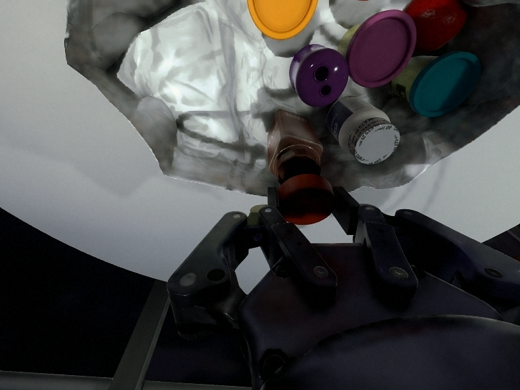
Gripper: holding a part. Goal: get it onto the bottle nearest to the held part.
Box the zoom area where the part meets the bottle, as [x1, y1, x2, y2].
[240, 110, 360, 230]
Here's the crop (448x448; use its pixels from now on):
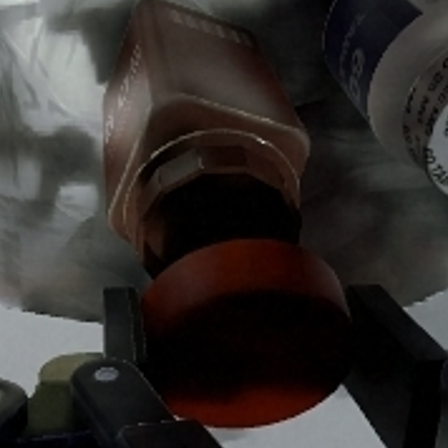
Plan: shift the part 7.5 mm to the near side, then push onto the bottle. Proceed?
No. Tilt the part's rear end 5.2° to the near side, pivoting on its leading end. Then make that move, and guide it straight on.
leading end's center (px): (238, 317)
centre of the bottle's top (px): (218, 240)
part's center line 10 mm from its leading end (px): (245, 350)
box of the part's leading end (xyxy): [136, 237, 341, 383]
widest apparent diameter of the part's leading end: 208 px
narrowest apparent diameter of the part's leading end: 144 px
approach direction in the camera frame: [0.01, -0.62, 0.78]
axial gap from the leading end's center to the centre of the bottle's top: 19.4 mm
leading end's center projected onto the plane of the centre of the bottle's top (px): (224, 266)
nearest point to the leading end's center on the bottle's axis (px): (231, 290)
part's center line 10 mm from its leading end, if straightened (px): (245, 347)
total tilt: 5.5°
